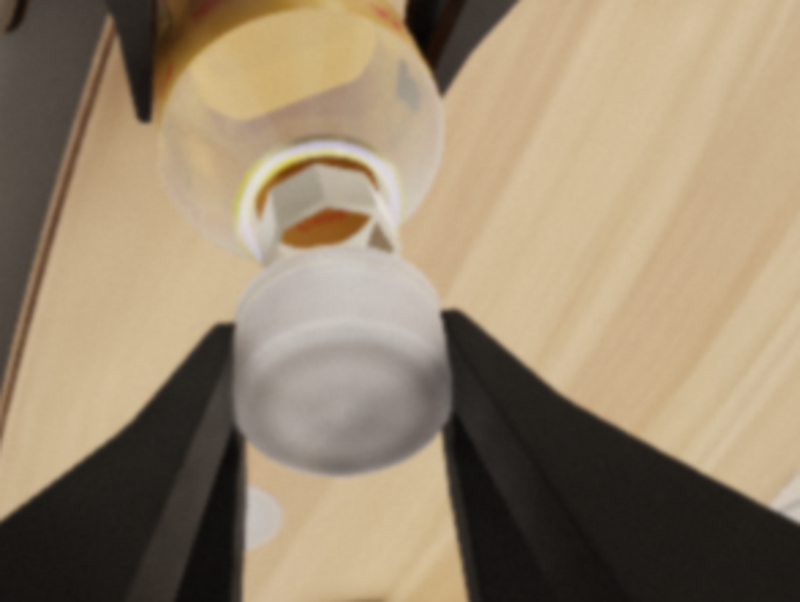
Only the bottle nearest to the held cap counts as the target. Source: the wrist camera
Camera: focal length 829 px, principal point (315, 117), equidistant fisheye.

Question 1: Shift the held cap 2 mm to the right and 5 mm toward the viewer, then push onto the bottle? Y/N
No. That move goes the wrong way. Swing the held cap's rear end 7° to the right, pivoting on its leading end. Move the held cap 2 mm to the right and 5 mm away from the viewer. Then push it straight on.
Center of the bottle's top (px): (333, 259)
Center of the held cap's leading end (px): (338, 331)
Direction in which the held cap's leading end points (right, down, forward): [-0.02, -0.42, 0.91]
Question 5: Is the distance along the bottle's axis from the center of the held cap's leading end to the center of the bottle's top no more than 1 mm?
No
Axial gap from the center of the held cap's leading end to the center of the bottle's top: 25 mm
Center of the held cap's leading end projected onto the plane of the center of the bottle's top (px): (314, 236)
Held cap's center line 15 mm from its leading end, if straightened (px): (357, 404)
